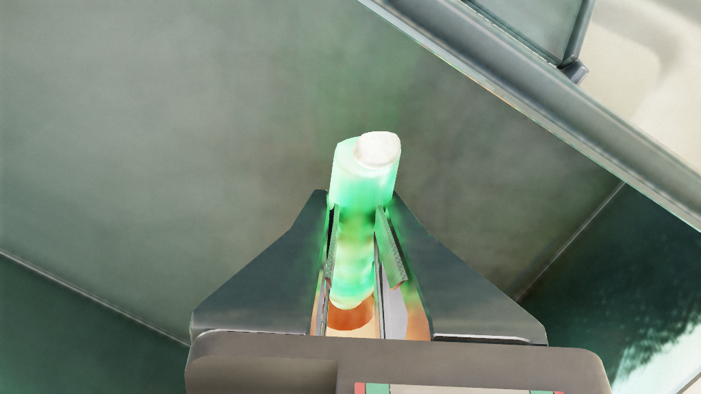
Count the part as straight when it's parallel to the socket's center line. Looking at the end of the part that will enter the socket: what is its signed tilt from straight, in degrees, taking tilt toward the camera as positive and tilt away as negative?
-16°
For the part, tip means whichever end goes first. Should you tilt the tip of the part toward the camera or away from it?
toward
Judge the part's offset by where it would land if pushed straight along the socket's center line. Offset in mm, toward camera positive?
-4.4 mm
